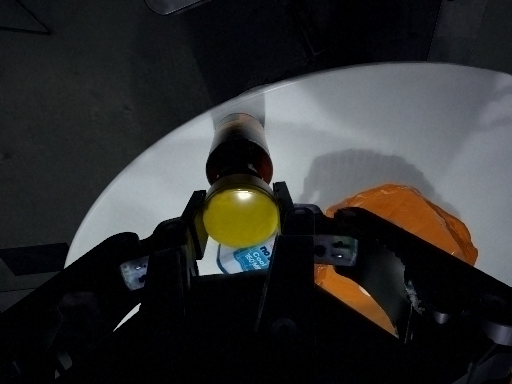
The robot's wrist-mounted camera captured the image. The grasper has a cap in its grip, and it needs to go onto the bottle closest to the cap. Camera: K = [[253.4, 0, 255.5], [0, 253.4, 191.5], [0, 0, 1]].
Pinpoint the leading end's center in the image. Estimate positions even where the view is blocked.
(240,204)

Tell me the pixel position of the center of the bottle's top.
(239,189)

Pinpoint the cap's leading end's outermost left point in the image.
(204,204)

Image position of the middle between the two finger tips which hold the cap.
(241,201)

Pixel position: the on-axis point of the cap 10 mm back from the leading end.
(240,215)

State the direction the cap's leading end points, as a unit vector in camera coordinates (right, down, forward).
[-0.06, -0.54, 0.84]

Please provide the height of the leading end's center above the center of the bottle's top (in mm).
25

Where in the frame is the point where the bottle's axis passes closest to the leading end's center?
(239,210)

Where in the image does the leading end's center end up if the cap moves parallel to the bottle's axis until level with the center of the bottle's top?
(240,183)

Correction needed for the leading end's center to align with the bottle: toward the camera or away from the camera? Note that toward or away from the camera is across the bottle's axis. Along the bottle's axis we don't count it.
away

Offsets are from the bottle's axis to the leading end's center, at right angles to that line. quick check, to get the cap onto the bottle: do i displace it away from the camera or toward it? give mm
away from the camera, 4 mm

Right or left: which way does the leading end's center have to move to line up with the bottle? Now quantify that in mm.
1 mm left

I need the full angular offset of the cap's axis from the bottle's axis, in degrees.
1.3
